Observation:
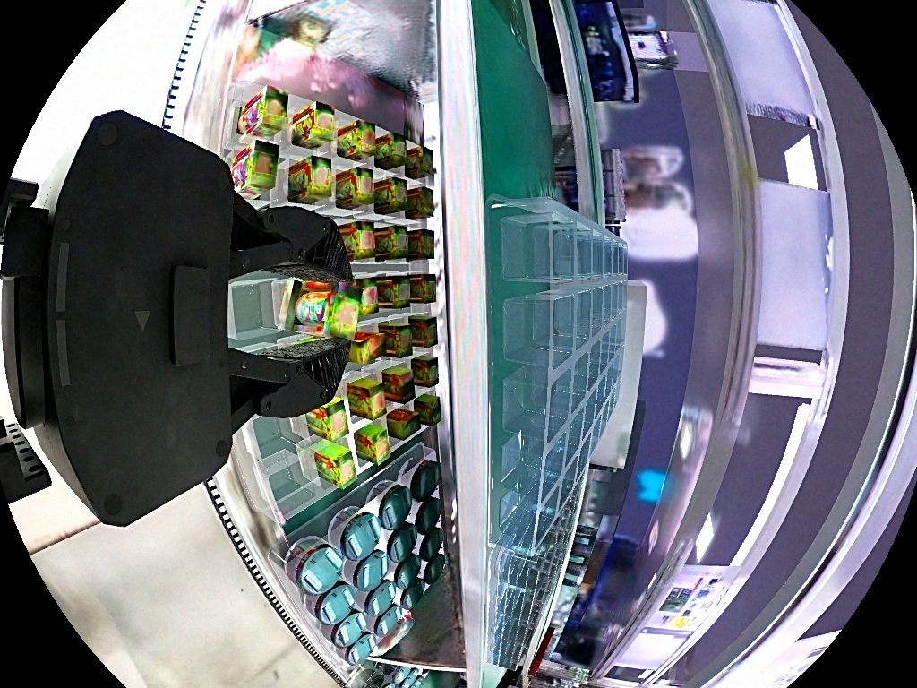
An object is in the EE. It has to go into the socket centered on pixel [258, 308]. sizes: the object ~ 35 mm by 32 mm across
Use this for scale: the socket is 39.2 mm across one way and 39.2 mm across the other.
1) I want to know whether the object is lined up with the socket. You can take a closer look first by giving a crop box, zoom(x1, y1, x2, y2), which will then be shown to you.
zoom(180, 200, 380, 400)
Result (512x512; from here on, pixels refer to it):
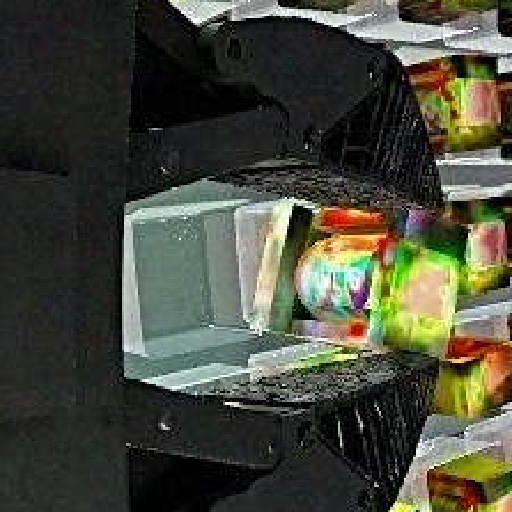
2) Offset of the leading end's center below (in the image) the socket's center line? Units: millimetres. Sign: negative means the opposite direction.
0.8
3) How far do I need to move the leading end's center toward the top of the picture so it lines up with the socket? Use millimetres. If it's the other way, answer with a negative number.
0.8
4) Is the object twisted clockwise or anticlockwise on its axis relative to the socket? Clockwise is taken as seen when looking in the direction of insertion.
clockwise
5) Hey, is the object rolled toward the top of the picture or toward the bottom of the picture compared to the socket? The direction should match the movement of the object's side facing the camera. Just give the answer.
up
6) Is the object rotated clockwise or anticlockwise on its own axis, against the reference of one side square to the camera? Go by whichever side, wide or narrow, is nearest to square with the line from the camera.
clockwise
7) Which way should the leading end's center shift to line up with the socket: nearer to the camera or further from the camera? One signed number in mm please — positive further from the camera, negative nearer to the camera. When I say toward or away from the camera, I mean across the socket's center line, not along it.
-22.1
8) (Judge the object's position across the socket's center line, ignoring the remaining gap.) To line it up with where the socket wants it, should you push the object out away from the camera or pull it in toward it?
Pull in
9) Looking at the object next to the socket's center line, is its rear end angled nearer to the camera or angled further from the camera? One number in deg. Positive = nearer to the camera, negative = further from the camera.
0
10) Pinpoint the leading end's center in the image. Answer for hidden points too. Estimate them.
(304, 280)
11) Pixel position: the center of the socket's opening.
(201, 277)
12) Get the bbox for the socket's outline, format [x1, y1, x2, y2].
[130, 198, 267, 363]
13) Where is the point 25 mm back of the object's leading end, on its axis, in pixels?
(357, 281)
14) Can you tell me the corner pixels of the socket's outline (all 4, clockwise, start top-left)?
(130, 210), (256, 198), (267, 337), (145, 363)
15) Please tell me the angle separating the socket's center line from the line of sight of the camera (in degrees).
26
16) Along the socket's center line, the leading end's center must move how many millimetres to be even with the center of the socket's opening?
20.7 mm
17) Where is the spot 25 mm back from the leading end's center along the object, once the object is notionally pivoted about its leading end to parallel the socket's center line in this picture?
(357, 281)
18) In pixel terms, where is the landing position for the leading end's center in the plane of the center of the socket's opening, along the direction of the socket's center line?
(266, 280)
